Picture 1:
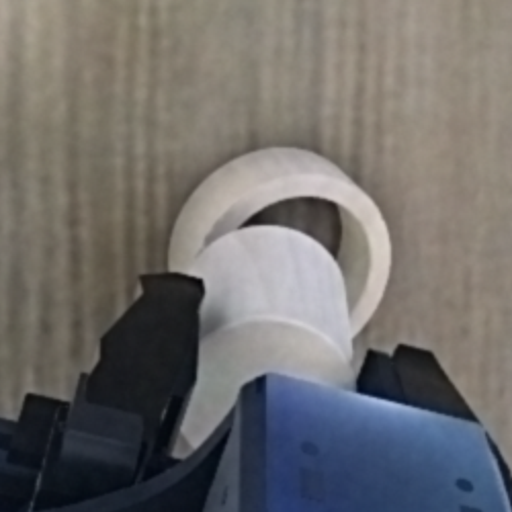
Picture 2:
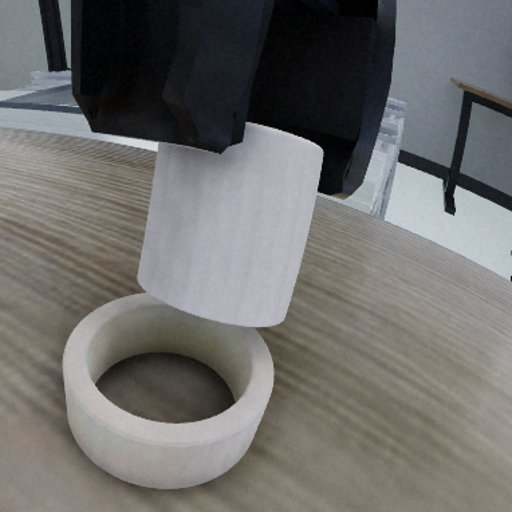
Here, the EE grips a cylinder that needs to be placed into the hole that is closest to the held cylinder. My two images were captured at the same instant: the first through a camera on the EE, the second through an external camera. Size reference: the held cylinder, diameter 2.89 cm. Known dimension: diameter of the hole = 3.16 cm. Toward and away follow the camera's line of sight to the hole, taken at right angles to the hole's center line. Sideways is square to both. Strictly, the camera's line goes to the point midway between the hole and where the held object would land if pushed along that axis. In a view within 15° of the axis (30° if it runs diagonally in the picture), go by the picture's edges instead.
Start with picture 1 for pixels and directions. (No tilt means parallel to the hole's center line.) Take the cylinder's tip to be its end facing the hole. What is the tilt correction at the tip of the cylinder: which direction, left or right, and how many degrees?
Left, 17°
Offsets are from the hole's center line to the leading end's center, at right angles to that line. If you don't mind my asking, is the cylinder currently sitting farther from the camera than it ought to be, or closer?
closer
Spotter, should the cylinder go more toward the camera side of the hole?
No
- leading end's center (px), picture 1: (264, 297)
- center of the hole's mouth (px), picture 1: (294, 276)
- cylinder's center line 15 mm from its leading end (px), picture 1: (264, 344)
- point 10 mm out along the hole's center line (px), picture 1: (313, 300)
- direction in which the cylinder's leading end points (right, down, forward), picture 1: [-0.09, -0.29, 0.95]
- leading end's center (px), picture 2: (212, 293)
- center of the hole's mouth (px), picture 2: (170, 353)
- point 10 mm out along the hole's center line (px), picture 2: (175, 311)
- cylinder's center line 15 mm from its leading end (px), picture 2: (229, 214)
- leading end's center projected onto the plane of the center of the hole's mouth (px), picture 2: (205, 333)
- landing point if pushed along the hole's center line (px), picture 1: (247, 273)
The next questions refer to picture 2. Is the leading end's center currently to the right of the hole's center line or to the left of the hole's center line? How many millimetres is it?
6.2 mm right
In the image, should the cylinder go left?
Yes
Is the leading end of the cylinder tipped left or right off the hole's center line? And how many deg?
6° left
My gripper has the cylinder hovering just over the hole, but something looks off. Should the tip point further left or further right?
Further right.
